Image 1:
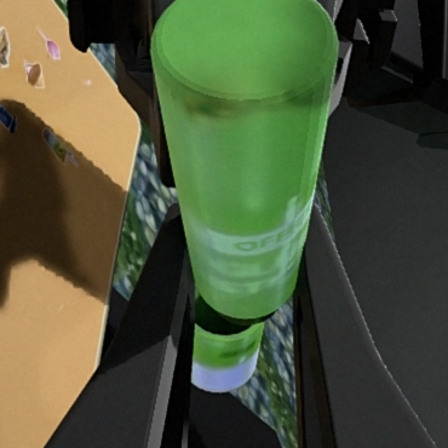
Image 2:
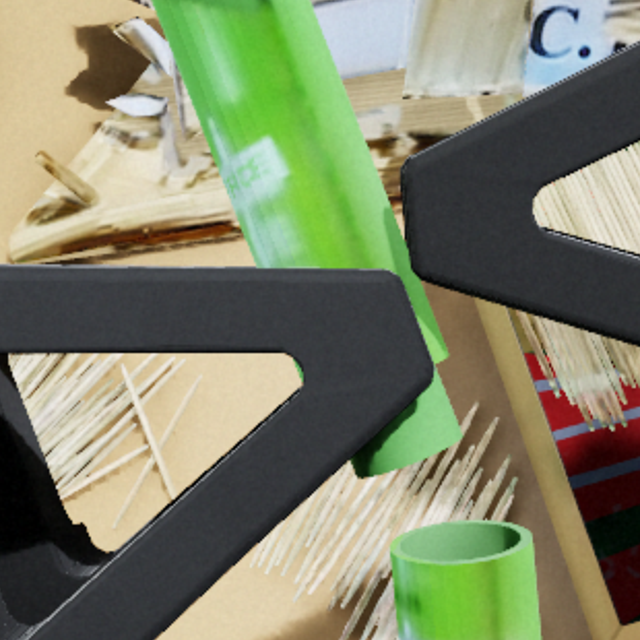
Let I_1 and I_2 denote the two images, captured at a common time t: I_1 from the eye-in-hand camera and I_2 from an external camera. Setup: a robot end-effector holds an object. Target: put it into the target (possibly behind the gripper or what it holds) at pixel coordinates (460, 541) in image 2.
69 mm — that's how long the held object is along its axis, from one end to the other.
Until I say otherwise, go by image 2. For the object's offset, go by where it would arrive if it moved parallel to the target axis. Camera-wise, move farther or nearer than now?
Farther

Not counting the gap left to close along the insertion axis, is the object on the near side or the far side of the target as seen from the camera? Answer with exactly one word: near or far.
near

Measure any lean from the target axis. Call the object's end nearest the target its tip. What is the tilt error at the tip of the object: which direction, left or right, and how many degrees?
Right, 16°

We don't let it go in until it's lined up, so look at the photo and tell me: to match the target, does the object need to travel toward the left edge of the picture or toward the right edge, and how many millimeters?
Toward the right edge, 5.4 mm

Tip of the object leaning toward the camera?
Yes

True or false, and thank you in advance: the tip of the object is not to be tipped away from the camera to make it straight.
False

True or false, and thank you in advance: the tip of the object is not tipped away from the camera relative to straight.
True
